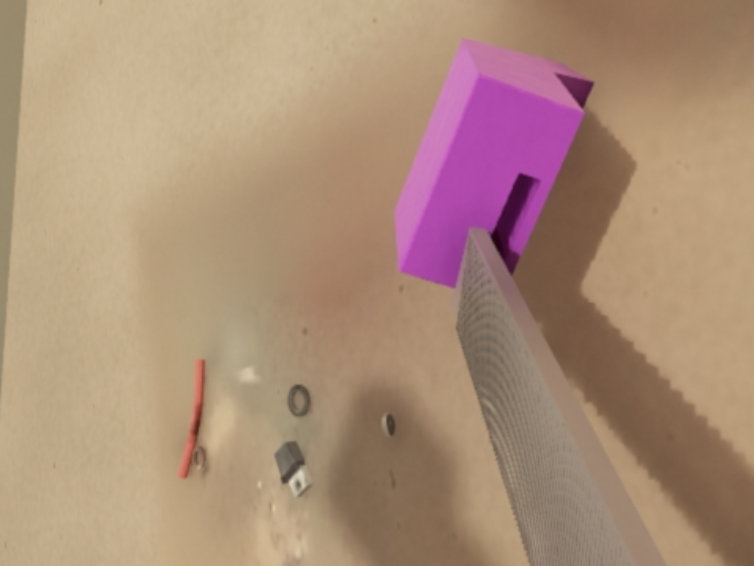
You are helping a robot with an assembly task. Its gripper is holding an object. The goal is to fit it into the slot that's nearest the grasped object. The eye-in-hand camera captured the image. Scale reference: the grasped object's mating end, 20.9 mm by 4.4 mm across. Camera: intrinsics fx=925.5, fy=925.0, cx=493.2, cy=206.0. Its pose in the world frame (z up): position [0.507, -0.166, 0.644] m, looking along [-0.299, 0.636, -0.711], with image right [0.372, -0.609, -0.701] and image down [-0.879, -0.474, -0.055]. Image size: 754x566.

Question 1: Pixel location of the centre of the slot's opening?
(511, 218)

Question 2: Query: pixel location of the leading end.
(468, 266)

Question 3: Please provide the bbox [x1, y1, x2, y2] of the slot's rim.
[482, 173, 540, 258]

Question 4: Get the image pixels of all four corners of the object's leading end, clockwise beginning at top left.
(469, 226), (486, 229), (466, 306), (450, 304)

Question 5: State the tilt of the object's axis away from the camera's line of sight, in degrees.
23 deg

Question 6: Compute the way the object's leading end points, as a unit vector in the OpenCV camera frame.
[-0.18, -0.30, 0.94]

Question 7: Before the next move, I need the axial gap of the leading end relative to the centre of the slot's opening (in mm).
2.8 mm

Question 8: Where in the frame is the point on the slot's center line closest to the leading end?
(513, 223)

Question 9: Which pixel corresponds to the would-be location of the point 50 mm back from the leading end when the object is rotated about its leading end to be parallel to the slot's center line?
(495, 384)

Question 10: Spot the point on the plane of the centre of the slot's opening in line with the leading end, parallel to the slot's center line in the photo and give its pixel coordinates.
(466, 261)

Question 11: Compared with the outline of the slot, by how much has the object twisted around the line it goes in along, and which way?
Anticlockwise, 7°.

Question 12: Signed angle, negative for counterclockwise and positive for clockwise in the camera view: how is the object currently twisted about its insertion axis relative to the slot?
-7°

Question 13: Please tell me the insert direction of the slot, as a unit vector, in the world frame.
[0.01, 0.84, -0.55]

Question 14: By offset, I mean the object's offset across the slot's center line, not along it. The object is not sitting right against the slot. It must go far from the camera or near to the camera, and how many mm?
Near to the camera, by 7.5 mm.

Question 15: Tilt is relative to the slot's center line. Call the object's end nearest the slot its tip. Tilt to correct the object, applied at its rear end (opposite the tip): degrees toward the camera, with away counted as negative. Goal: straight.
-4°

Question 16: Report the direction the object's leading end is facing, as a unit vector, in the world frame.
[-0.09, 0.85, -0.53]

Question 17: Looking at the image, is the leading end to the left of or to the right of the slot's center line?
Left

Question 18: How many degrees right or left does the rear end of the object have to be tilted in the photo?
4° left.

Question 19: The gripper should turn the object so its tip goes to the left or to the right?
So the tip goes to the right.
